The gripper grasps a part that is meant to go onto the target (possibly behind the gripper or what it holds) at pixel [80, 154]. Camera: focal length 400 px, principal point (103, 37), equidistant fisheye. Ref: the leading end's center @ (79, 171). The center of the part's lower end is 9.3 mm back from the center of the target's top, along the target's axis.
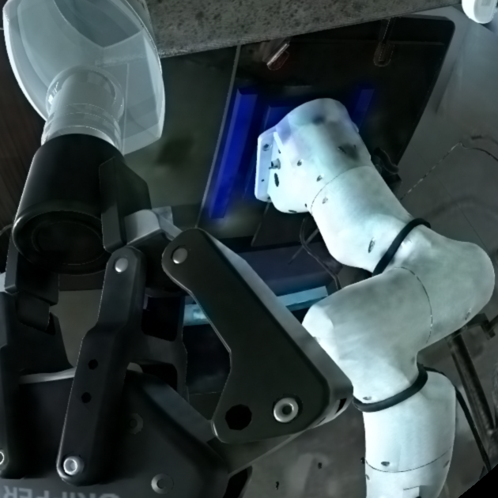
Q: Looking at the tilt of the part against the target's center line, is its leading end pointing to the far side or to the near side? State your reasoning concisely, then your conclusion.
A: Leading end at (79, 171)
30 mm back along its center line: (72, 223)
If it were straight, that would be at (74, 226)
The difference has a component of 3.2 px to the near side
At about 1.59 px/mm, that's 3.2 / 1.59 = 2.0 mm
Its rear end leans asin(2.0 / 30) = 4° that way, so its leading end points to the far side
Final answer: Far side

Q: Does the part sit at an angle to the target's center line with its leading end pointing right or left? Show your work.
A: Leading end at (79, 171)
30 mm back along its center line: (72, 223)
If it were straight, that would be at (74, 226)
The difference has a component of 2.6 px left
At about 2.72 px/mm, that's 2.6 / 2.72 = 1.0 mm
Its rear end leans asin(1.0 / 30) = 2° that way, so its leading end points right
Final answer: Right
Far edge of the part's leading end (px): (76, 204)
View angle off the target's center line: 43°
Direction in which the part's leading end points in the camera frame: [0.04, -0.37, 0.93]
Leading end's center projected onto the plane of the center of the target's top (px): (81, 157)
